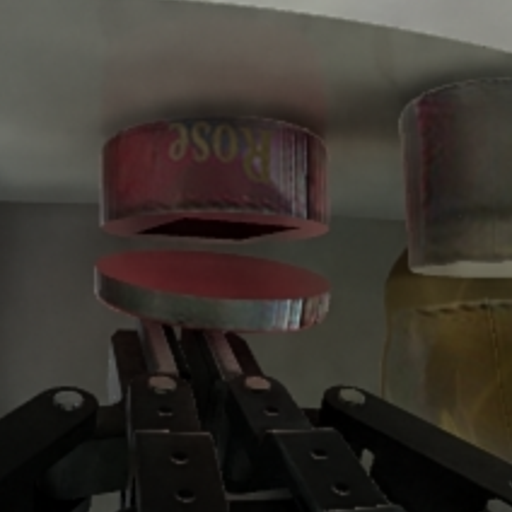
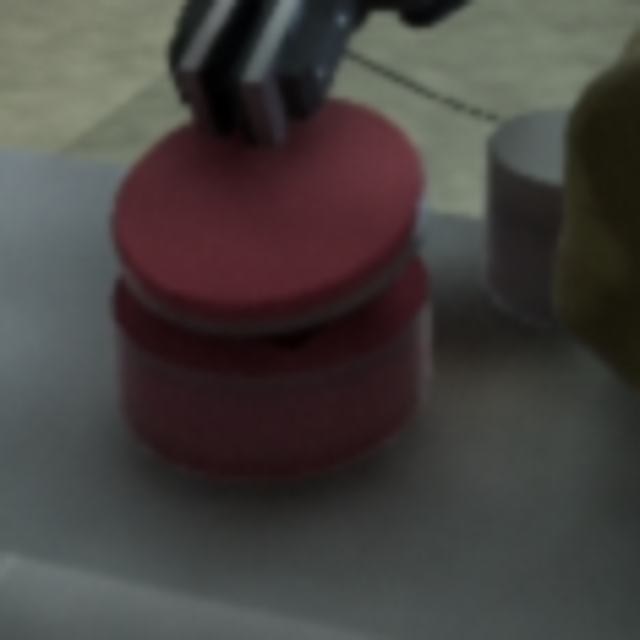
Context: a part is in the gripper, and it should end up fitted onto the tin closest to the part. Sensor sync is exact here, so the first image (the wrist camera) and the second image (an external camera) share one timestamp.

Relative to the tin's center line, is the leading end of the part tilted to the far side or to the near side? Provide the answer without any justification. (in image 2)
Far side
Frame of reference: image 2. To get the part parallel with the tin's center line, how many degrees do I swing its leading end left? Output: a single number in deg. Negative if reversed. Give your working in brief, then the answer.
Leading end at (274,217)
10 mm back along its center line: (267,181)
If it were straight, that would be at (273,174)
The difference has a component of 6.0 px left
At about 4.86 px/mm, that's 6.0 / 4.86 = 1.2 mm
Its back end leans asin(1.2 / 10) = 7° that way, so its leading end points right
=> 7
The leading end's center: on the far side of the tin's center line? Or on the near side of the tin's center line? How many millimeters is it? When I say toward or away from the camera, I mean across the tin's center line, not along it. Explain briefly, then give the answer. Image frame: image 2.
Image 2: leading end at (274,217), tin at (273,283)
Image 1: leading end at (213,271), tin at (215,230)
Let g be the gap along the axis, d the offset away from image 2's camera, and s the offset to the right in image 2
s ≈ 0.6 mm
In image 2 it looks 13.7 mm out along the axis: 0.86 g + 0.52 d = 13.7
In image 1 it looks 11.1 mm out along the axis: 0.99 g - 0.13 d - 0.02 s = 11.1
Solving: g = 12.1 mm, d = 6.4 mm
=> Far side, 6.4 mm
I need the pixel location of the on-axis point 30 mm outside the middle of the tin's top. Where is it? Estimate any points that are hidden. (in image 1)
(214,335)
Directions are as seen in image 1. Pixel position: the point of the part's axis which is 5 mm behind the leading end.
(211,288)
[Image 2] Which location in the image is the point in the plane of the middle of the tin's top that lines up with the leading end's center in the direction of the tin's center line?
(275,267)
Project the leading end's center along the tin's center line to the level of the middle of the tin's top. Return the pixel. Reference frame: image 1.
(213,227)
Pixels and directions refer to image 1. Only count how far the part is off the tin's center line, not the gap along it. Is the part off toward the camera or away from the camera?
toward the camera
